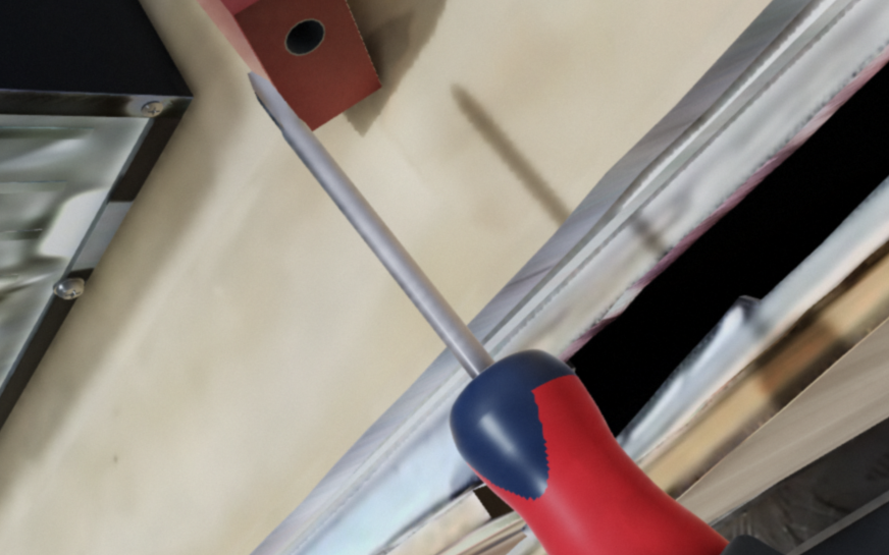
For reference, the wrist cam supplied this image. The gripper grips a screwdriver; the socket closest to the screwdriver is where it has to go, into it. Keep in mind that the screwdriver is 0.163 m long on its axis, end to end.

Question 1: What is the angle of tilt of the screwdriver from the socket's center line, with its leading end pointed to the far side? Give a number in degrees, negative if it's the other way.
-1
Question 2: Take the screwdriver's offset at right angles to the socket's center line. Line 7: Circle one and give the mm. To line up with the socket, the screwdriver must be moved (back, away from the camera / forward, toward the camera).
Back, away from the camera, 12.4 mm
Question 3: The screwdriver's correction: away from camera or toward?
Away from the camera.
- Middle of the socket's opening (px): [305, 37]
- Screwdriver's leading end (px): [249, 73]
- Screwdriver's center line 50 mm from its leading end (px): [411, 277]
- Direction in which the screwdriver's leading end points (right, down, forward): [-0.62, -0.74, 0.25]
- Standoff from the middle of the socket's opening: 9.6 mm
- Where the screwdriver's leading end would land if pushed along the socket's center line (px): [221, 38]
